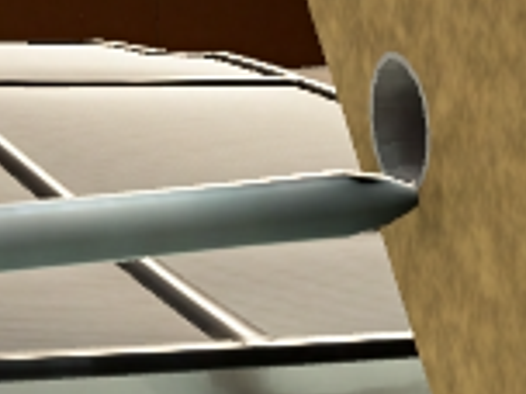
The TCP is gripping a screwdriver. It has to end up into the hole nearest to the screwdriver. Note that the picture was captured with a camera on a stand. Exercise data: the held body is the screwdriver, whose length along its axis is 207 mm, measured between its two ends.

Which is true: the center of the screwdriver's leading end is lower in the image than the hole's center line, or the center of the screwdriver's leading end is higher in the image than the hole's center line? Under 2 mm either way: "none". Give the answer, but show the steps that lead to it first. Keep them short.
Leading end at (416, 197), hole at (399, 123)
Gap along the axis ≈ 0.2 mm
Pushed straight in, it lands at (418, 196)
Its miss has a component of 75.0 px down in the image
Scale that way ≈ 12.41 px/mm
Offset = 75.0 / 12.41 = 6.0 mm
=> Lower
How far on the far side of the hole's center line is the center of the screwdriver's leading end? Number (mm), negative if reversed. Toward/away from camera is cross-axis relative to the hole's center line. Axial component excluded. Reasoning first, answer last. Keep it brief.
Leading end at (416, 197), hole at (399, 123)
Gap along the axis ≈ 0.2 mm
Pushed straight in, it lands at (418, 196)
Its miss has a component of 11.9 px closer to the camera
Scale that way ≈ 4.95 px/mm
Offset = 11.9 / 4.95 = 2.4 mm
=> -2.4
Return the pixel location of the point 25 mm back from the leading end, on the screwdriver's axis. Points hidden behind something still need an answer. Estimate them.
(105, 226)
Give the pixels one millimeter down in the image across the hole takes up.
12.4
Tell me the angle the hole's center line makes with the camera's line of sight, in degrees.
67 degrees
